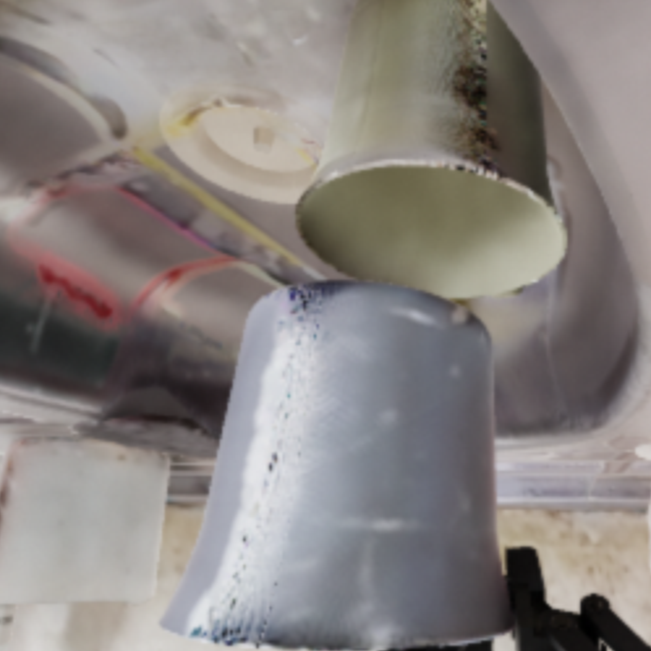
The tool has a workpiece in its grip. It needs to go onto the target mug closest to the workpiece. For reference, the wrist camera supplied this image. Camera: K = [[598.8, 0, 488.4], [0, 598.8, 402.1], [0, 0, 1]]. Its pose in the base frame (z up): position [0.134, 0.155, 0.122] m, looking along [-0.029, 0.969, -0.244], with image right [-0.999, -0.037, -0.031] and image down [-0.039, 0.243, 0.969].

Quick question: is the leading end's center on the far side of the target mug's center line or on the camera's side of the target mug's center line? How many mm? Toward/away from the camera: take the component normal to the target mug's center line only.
camera's side, 12.6 mm
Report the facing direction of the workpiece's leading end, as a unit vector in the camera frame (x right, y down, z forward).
[0.03, -0.98, 0.21]
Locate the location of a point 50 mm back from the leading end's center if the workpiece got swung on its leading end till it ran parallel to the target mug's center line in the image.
x=362, y=487
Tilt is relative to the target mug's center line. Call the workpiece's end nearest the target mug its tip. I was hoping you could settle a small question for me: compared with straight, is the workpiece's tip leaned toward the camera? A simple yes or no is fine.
Yes
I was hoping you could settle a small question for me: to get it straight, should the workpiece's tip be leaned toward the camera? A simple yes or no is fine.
No
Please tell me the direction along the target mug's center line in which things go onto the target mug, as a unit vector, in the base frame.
[0.00, 0.00, -1.00]
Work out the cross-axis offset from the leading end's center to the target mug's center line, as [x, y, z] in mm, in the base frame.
[-14.4, 14.5, 0.0]
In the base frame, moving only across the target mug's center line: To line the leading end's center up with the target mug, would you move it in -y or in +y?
+y
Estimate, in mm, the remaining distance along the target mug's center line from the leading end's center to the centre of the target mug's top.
32.5 mm
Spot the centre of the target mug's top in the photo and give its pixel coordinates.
x=433, y=245
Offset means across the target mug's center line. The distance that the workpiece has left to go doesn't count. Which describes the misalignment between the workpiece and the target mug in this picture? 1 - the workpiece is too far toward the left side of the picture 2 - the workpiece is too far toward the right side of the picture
1
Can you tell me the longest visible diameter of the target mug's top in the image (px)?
273 px
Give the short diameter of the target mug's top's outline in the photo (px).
135 px
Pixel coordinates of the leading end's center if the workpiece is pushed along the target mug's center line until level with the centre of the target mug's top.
x=384, y=219
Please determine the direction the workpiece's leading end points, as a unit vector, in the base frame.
[0.00, -0.03, -1.00]
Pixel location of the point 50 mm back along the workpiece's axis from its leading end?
x=362, y=488
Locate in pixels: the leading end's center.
x=376, y=318
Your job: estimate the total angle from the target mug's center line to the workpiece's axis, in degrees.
2°
